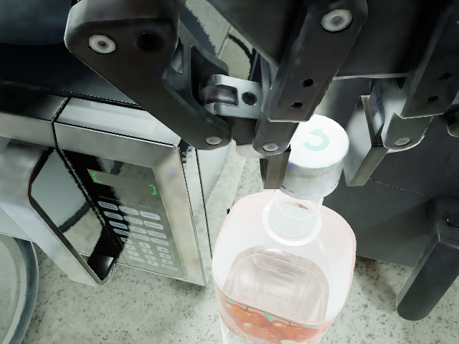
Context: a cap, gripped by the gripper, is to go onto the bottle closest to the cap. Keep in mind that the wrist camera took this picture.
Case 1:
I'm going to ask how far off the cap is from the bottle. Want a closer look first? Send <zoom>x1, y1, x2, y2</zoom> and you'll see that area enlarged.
<zoom>230, 120, 360, 250</zoom>
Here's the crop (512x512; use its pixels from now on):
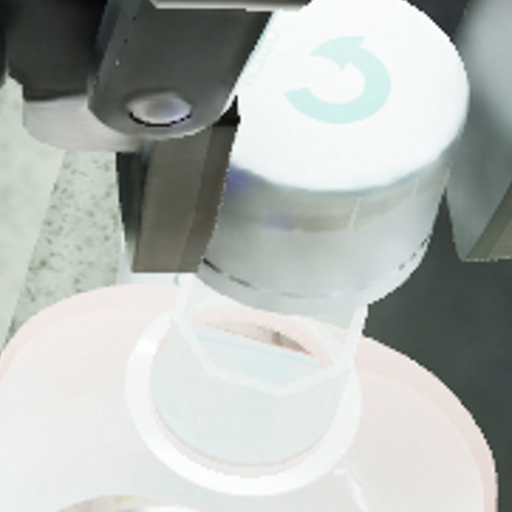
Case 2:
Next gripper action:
Move the cap 1.6 mm away from the viewer. Then slide it straight on.
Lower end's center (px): (293, 205)
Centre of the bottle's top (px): (270, 311)
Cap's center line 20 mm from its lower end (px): (316, 94)
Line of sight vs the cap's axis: 36°
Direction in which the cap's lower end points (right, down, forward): [0.04, 0.58, 0.82]
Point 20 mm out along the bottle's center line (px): (292, 222)
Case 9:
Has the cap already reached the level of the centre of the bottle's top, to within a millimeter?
No
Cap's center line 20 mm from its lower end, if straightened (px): (320, 93)
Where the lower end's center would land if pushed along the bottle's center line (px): (265, 321)
